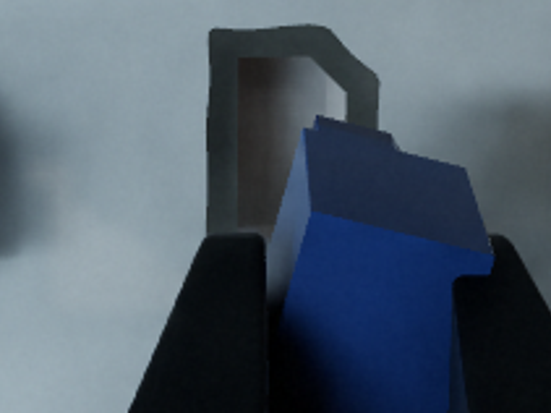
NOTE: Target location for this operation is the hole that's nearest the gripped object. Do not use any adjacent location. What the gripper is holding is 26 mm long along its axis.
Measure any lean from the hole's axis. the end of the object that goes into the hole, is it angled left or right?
right
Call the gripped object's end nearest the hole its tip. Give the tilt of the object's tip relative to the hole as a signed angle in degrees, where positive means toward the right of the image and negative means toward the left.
+8.0°
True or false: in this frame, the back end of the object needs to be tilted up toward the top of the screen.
True
